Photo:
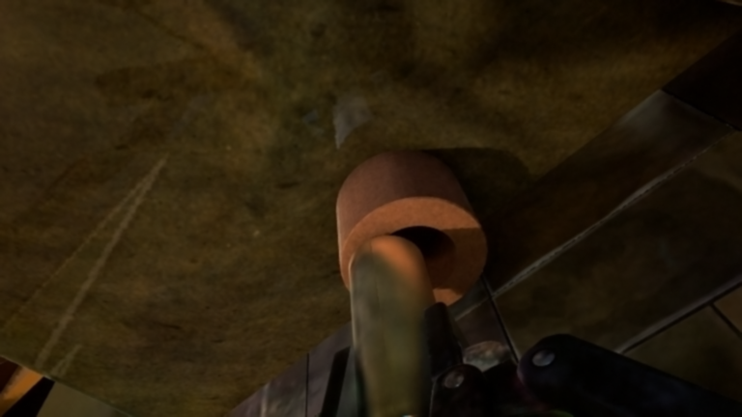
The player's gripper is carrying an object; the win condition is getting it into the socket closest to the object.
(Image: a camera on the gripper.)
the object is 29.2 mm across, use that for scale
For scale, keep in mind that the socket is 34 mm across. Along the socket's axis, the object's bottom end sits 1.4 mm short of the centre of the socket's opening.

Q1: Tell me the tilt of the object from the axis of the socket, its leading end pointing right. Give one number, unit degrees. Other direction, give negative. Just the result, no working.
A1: +1

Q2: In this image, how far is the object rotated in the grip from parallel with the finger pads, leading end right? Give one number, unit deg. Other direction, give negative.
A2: 0

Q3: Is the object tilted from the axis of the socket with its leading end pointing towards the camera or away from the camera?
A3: away

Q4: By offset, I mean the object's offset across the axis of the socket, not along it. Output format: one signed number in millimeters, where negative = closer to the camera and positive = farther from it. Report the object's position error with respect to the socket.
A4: -3

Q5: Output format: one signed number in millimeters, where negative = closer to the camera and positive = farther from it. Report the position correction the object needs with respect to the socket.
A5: 3

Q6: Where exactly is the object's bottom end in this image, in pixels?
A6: [386, 265]

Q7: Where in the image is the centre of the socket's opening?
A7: [414, 262]

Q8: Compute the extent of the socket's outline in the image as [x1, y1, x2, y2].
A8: [371, 225, 457, 295]

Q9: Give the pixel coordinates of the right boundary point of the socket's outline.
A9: [457, 252]

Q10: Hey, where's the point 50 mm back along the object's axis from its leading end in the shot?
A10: [403, 366]

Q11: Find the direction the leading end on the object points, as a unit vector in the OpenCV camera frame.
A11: [-0.07, -0.50, 0.86]

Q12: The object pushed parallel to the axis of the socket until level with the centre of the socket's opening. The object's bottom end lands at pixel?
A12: [385, 263]

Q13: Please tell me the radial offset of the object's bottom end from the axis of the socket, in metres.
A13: 0.011 m
